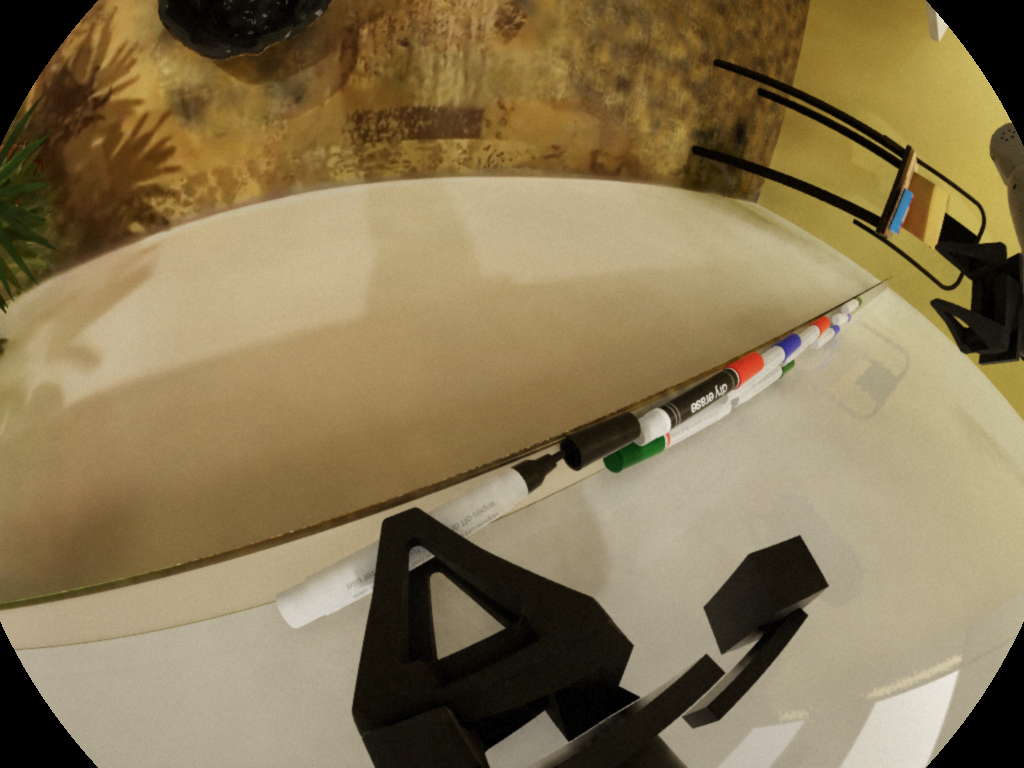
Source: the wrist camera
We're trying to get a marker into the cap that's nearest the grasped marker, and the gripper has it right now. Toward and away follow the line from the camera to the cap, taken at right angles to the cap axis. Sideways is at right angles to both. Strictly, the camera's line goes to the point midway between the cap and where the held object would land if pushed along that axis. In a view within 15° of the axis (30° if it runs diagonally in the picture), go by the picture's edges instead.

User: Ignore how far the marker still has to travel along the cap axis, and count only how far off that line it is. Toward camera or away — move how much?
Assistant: 3 mm away from the camera.

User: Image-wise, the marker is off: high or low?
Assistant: High

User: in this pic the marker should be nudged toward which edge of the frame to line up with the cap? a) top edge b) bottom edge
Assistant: b

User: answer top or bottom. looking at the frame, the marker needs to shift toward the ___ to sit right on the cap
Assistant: bottom

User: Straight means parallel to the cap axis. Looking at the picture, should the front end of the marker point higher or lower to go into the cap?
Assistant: lower

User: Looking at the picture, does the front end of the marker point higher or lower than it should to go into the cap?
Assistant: higher

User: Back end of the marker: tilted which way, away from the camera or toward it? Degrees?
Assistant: Toward the camera, 2°
